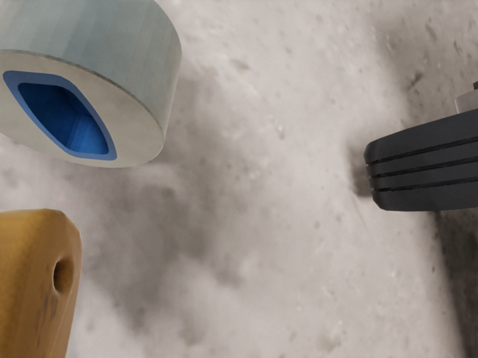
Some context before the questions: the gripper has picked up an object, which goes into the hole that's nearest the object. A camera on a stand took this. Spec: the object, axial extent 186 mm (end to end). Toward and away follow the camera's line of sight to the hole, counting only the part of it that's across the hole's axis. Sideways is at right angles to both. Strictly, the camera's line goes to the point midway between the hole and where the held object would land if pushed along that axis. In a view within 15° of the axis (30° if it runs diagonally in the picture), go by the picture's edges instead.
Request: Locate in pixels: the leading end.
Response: (46,218)
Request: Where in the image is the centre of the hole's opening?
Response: (69,124)
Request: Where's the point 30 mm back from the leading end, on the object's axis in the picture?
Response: (17,329)
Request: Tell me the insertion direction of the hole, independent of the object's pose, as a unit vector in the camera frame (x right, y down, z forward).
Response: [0.09, -0.90, 0.44]
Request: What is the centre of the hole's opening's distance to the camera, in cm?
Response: 12.9 cm
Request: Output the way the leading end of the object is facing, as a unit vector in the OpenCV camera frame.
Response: [-0.06, -0.85, 0.52]
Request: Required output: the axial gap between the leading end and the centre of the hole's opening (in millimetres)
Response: 33.7 mm
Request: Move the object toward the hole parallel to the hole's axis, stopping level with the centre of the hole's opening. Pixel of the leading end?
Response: (79,124)
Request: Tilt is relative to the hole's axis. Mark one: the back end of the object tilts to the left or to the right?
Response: right
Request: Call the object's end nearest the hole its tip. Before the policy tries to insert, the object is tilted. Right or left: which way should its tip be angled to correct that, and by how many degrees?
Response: Right, 4 degrees
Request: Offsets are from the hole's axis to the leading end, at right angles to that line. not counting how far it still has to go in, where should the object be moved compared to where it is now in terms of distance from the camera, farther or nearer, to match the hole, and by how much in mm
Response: farther, 2.5 mm
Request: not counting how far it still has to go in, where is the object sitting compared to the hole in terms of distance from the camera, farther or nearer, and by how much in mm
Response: nearer, 2.5 mm
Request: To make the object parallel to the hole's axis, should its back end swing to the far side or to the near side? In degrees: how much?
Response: Far side, 9 degrees
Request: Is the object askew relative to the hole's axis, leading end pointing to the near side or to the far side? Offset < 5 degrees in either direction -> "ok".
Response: Far side
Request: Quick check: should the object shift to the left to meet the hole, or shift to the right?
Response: It should shift to the left.
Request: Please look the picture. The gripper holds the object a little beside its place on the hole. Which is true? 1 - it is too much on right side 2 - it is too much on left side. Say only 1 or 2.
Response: 1
